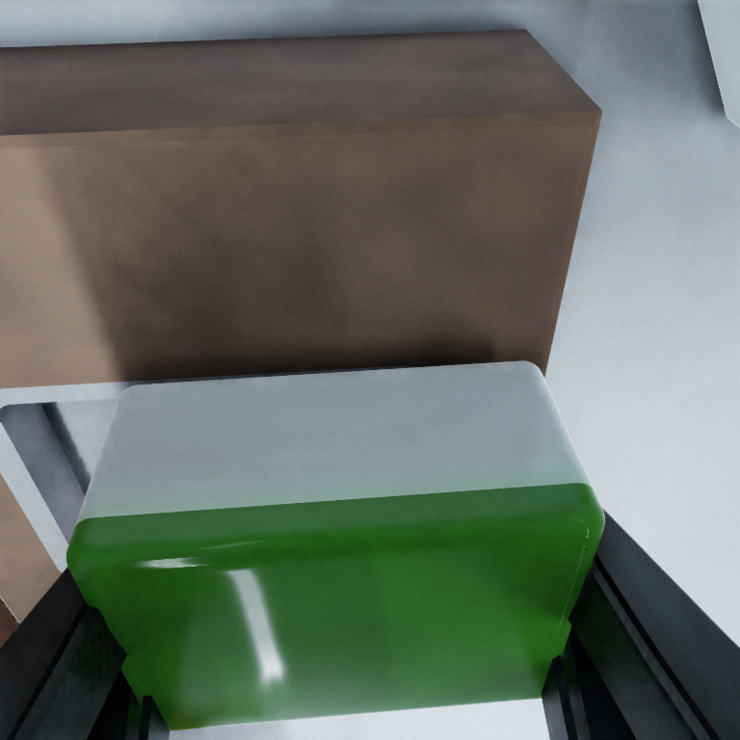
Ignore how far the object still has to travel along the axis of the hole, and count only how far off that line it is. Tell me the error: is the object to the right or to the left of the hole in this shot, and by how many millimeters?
To the right, 17.3 millimeters
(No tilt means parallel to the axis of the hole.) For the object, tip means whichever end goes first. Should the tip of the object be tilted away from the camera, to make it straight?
No
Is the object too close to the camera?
Yes.
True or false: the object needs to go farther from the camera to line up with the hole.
True
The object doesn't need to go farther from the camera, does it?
Yes, it does.
